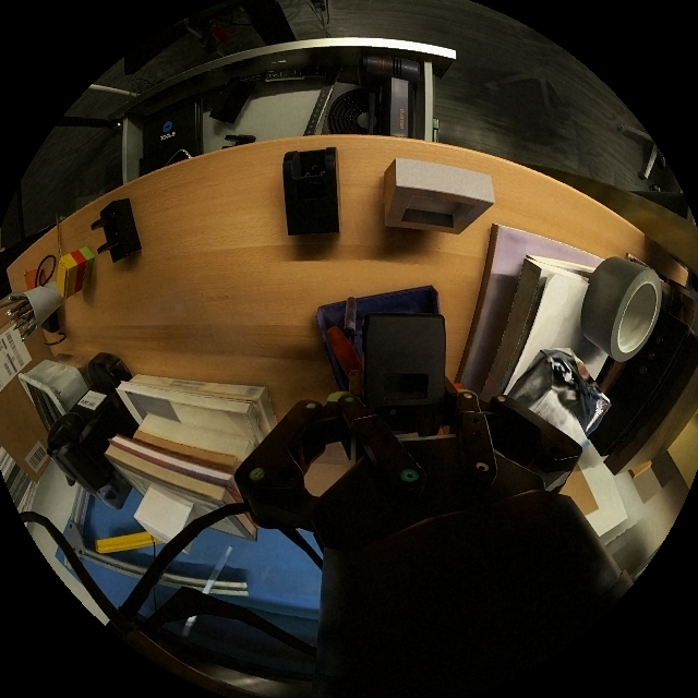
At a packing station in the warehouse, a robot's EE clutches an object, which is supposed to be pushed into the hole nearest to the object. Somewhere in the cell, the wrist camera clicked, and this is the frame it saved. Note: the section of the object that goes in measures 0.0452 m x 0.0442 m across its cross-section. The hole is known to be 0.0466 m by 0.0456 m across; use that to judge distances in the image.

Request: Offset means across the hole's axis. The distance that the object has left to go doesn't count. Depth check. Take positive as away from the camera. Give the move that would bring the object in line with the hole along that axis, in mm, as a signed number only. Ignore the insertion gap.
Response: +25
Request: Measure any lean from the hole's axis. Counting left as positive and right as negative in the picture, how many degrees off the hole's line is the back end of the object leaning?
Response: -2.7°
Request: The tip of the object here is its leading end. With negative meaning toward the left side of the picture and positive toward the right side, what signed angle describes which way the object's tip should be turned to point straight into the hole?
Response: +2.7°
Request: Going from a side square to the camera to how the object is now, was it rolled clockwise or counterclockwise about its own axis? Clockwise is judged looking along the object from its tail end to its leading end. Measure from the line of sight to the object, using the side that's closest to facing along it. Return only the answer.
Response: Clockwise
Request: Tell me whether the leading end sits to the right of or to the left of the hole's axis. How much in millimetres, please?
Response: Left, 25 mm
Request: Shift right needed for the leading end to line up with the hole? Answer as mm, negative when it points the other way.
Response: 25
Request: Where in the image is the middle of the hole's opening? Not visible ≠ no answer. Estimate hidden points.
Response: [435, 213]
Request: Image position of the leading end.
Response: [399, 316]
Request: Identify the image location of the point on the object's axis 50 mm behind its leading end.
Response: [398, 396]
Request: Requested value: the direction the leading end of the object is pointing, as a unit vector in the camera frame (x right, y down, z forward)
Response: [0.00, -1.00, -0.04]
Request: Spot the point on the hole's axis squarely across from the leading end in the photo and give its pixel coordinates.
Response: [436, 320]
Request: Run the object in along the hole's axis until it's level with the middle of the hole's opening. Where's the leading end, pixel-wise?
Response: [400, 196]
